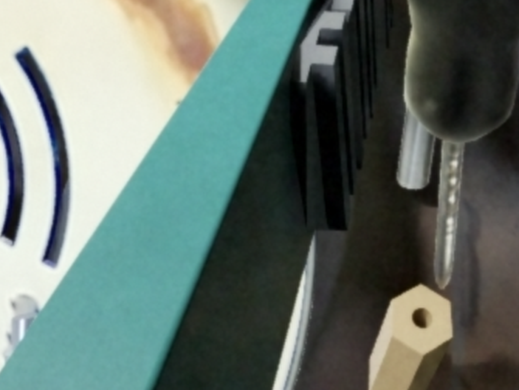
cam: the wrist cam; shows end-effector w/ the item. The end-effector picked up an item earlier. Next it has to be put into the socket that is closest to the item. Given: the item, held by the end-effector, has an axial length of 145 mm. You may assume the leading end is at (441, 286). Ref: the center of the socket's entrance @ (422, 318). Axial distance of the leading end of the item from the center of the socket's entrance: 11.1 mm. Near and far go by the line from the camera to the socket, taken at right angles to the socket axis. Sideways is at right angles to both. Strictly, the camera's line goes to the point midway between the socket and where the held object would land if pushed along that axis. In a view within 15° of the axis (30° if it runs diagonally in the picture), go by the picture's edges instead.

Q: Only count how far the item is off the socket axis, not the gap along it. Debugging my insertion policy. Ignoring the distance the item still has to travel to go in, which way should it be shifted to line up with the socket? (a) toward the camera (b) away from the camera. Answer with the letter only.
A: a

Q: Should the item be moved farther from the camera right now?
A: No

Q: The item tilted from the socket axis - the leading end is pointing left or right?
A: right

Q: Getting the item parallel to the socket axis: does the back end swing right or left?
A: right

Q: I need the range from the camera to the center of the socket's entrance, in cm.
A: 17.8 cm

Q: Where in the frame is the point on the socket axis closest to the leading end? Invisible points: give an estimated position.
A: (432, 294)

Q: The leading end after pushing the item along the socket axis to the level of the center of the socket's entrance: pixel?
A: (431, 310)
